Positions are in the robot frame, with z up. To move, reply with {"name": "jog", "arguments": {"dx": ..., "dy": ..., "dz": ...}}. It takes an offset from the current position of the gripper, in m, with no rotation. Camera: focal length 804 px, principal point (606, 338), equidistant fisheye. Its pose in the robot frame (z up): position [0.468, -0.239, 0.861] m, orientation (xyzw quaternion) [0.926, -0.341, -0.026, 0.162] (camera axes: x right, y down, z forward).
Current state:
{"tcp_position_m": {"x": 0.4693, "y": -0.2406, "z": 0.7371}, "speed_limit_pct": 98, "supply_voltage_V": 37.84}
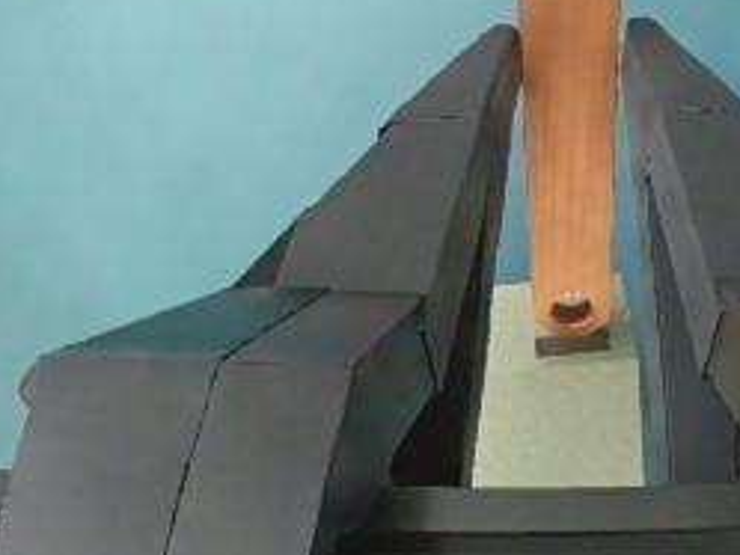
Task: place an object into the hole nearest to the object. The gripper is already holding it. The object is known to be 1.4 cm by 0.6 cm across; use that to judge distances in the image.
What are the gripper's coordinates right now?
{"x": 0.4693, "y": -0.2406, "z": 0.7371}

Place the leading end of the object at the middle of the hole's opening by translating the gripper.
{"name": "jog", "arguments": {"dx": -0.0019, "dy": -0.0025, "dz": 0.0017}}

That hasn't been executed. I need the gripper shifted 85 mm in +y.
{"name": "jog", "arguments": {"dx": 0.0000, "dy": 0.0850, "dz": 0.0000}}
